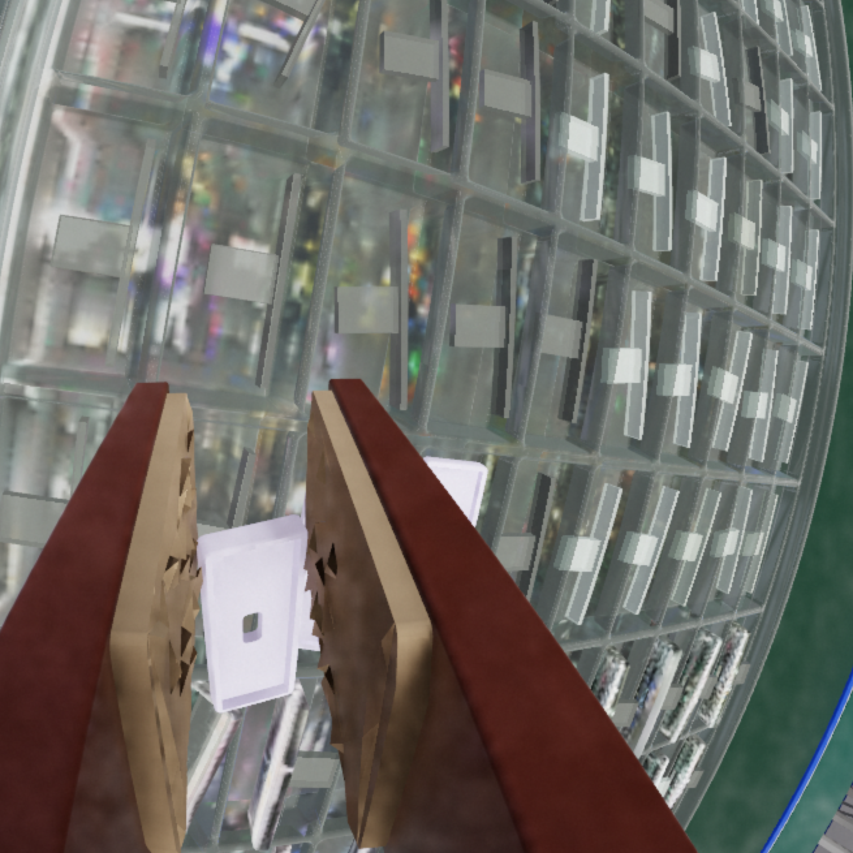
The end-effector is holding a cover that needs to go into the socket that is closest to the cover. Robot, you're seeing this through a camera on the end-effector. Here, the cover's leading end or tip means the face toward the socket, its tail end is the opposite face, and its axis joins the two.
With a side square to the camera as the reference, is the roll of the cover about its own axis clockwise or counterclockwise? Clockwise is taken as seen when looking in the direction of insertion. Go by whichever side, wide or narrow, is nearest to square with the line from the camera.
Clockwise

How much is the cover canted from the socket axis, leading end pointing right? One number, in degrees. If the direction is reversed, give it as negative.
-1

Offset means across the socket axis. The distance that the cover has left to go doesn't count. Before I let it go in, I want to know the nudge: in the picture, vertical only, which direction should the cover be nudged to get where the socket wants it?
Up

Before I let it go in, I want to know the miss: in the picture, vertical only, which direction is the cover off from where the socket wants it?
Down

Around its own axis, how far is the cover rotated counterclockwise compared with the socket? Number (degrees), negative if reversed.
18

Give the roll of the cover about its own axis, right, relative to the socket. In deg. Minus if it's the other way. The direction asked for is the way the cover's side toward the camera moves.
-18

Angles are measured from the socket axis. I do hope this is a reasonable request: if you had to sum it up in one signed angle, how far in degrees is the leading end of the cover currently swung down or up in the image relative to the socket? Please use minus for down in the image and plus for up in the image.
+25°

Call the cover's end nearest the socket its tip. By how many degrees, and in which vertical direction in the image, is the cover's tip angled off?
25° up
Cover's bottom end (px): (248, 618)
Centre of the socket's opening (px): (202, 554)
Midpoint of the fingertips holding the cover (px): (250, 484)
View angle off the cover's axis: 56 degrees
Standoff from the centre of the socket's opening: 1.89 cm
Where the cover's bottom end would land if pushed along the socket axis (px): (210, 563)
